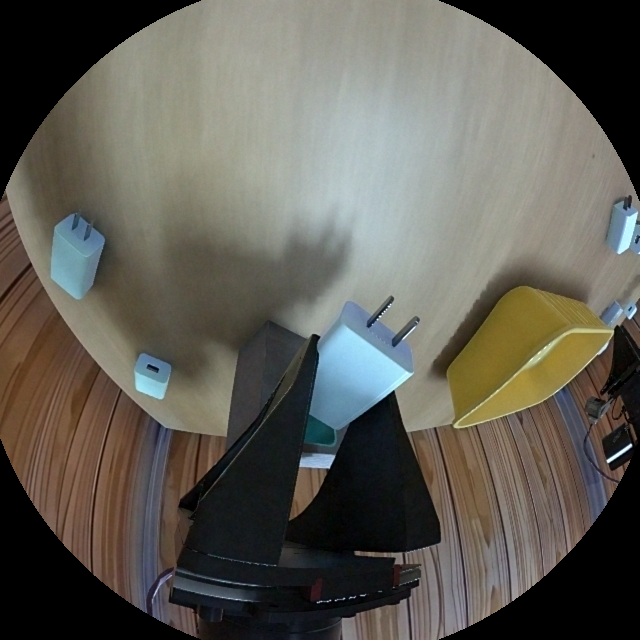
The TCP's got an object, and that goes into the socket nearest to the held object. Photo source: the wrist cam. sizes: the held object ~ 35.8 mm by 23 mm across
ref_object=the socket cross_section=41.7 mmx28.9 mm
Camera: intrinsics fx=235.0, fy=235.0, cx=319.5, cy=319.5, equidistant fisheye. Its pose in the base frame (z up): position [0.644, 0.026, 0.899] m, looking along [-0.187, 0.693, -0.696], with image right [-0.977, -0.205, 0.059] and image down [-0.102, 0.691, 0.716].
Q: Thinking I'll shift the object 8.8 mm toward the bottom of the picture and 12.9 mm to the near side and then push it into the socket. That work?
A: No. That move goes the wrong way. Tilt the object's tail end 10° toward the bottom of the picture and 4° to the far side, pivoting on its leading end. Roll it 27° counterclockwise, as seen from its tail end. Move the object 8.8 mm toward the bottom of the picture and 12.9 mm to the far side. Then push it straight in.
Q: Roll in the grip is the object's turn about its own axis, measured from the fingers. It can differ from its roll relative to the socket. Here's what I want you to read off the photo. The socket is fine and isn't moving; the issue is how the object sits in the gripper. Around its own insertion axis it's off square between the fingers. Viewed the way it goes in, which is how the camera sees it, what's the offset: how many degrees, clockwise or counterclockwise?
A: 16 degrees clockwise
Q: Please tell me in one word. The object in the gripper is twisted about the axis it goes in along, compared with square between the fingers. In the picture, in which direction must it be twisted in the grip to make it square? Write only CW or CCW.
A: CCW
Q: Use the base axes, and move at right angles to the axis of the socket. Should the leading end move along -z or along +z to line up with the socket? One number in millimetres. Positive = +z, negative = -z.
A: 0.5
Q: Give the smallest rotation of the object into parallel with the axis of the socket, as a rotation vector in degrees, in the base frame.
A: [-6, 3, -8]
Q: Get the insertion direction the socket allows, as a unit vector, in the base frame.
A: [0.49, 0.87, 0.00]
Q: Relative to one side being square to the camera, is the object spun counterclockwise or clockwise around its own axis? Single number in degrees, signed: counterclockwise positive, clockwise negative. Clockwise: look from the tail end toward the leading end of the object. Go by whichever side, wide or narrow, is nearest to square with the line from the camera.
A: 19
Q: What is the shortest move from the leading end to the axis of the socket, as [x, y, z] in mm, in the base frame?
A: [-13.6, 7.6, 0.5]
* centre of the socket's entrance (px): (308, 419)
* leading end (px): (316, 398)
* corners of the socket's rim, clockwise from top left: (279, 389), (331, 405), (335, 445), (279, 436)
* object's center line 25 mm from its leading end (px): (346, 369)
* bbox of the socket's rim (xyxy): [279, 389, 335, 445]
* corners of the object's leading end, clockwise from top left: (294, 364), (348, 400), (340, 433), (277, 393)
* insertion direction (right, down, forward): [-0.66, 0.55, 0.51]
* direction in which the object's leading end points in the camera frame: [-0.53, 0.69, 0.50]
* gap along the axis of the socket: 25.4 mm
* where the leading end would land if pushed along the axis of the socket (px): (287, 413)
